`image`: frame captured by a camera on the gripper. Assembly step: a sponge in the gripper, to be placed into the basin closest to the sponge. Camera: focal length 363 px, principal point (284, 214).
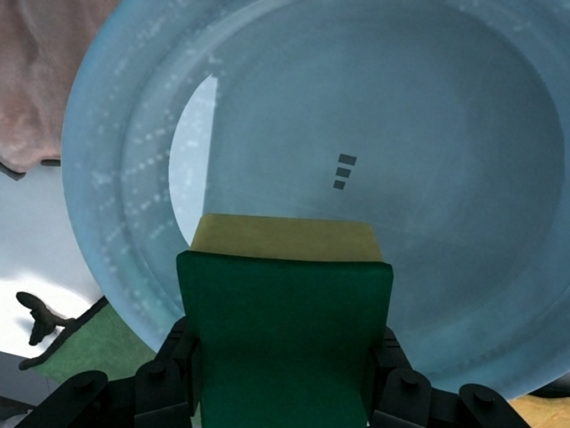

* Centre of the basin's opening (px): (343, 239)
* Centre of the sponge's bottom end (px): (284, 313)
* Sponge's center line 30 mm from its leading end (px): (281, 372)
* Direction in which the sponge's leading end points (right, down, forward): [0.04, -0.46, 0.89]
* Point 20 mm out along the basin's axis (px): (344, 266)
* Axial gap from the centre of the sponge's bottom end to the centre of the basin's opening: 37 mm
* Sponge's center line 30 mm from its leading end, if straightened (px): (273, 376)
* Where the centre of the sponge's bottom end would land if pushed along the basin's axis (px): (293, 259)
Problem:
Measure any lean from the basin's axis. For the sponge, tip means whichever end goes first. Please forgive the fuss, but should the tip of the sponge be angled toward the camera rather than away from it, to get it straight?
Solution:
Yes
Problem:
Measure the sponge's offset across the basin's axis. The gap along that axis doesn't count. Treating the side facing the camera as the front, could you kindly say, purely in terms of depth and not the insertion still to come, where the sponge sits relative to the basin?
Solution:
Behind it
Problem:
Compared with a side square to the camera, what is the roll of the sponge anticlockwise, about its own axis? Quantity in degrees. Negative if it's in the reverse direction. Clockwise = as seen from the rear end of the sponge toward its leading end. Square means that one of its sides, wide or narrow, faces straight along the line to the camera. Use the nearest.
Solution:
1
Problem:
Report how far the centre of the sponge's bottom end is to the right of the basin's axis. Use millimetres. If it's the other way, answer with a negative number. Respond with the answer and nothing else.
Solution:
-24
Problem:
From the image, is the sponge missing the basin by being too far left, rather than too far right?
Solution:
Yes
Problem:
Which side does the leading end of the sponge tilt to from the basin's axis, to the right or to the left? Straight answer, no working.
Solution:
Left
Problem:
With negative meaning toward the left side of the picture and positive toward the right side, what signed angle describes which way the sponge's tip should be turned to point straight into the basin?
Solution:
+5°
